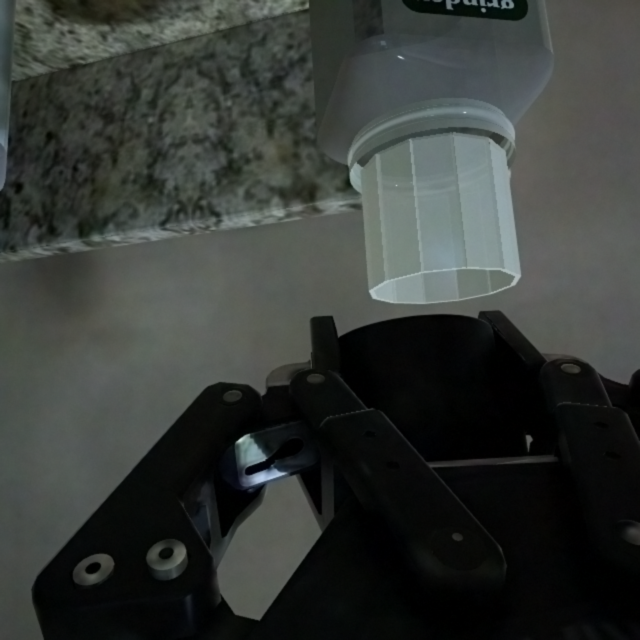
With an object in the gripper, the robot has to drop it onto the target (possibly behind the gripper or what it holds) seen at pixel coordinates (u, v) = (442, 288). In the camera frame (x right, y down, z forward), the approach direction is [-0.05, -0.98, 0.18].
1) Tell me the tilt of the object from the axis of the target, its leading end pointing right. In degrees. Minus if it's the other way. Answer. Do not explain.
-3

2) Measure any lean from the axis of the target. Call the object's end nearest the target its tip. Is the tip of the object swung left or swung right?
It's swung left.

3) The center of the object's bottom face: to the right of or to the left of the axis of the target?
left

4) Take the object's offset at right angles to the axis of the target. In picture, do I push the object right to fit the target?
Yes

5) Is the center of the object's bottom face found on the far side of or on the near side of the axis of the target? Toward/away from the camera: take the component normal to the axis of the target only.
far side

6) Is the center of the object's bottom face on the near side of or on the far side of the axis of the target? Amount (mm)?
far side, 8.0 mm

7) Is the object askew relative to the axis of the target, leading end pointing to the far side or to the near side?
far side

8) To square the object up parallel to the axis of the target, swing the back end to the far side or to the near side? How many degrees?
far side, 8°

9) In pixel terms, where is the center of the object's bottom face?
(409, 340)

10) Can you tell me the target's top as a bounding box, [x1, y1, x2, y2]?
[369, 267, 520, 303]

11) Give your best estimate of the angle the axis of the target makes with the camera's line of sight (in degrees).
77°

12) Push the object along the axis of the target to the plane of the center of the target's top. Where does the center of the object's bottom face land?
(405, 297)
